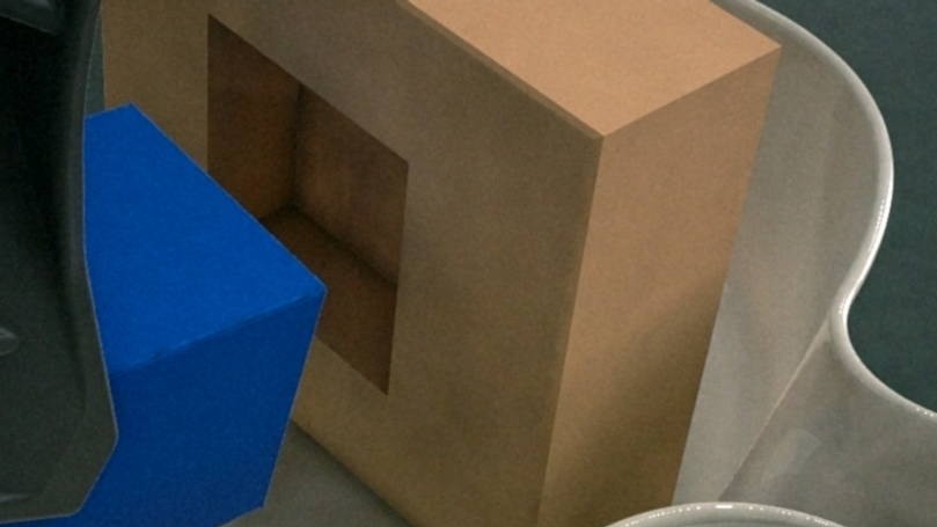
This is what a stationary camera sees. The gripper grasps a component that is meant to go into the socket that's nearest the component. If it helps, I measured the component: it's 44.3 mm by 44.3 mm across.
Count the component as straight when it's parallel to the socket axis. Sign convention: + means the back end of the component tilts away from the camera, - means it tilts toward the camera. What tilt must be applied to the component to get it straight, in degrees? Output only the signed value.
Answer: +6
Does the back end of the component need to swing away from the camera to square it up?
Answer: Yes
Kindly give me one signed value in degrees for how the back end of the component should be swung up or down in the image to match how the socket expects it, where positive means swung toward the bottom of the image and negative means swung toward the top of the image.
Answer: +4°
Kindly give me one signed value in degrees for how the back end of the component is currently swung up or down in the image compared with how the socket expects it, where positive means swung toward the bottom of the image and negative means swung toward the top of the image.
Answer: -4°
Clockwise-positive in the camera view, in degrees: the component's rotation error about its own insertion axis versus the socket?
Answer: 6°
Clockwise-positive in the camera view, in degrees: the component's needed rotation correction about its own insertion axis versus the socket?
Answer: -6°
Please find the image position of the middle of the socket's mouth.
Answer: (299, 207)
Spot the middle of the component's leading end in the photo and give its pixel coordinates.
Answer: (198, 308)
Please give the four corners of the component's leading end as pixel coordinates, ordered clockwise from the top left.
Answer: (131, 100), (328, 287), (264, 507), (88, 325)
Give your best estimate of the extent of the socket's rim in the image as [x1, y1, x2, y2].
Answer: [207, 12, 409, 397]
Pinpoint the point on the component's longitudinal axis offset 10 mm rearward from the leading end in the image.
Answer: (143, 329)
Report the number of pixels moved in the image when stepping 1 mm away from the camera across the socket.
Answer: 3.4
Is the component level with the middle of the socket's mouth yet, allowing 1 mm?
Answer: no
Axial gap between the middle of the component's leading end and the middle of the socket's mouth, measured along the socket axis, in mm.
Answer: 22.2 mm
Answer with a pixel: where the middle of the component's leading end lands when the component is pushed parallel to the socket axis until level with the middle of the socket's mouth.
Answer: (316, 249)
